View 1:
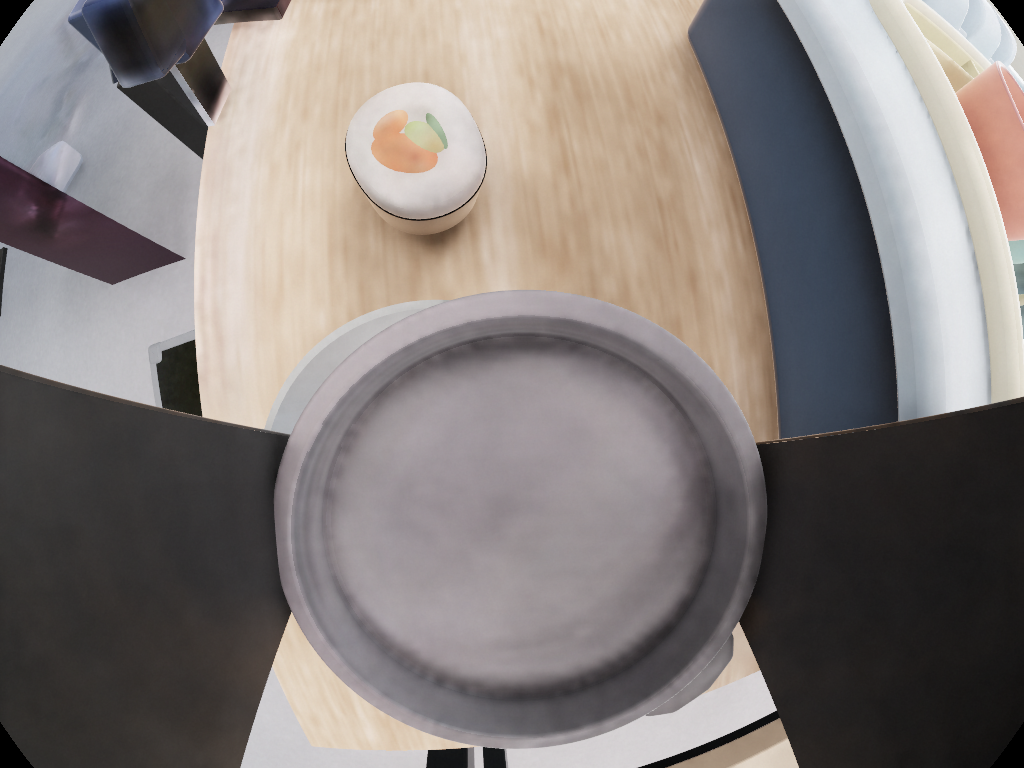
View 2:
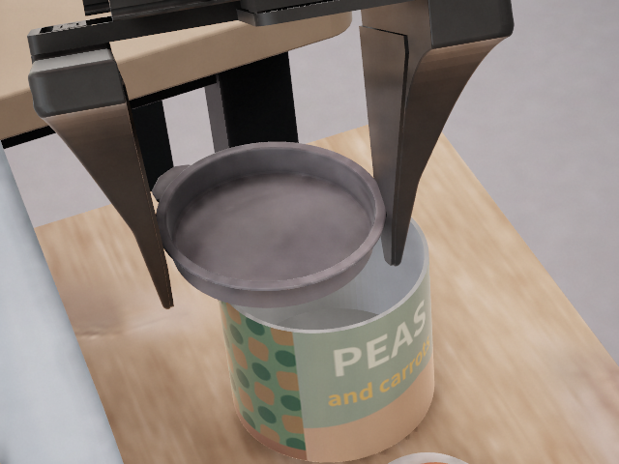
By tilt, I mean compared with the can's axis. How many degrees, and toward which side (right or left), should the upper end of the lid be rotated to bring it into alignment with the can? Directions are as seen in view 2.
3° to the left
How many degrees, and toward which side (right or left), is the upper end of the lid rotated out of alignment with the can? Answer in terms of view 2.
3° to the right
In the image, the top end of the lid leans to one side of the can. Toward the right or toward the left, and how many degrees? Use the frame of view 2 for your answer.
Toward the right, 3°
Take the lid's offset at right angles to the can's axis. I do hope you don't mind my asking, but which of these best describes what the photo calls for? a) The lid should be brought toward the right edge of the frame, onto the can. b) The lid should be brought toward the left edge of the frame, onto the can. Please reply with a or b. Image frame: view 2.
a
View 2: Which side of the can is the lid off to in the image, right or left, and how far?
Left, 13.3 mm
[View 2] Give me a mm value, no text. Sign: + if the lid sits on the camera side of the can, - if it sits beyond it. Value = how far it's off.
-1.9
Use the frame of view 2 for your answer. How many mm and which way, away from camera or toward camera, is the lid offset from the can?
1.9 mm away from the camera.
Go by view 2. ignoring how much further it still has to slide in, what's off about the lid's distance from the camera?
it's too far
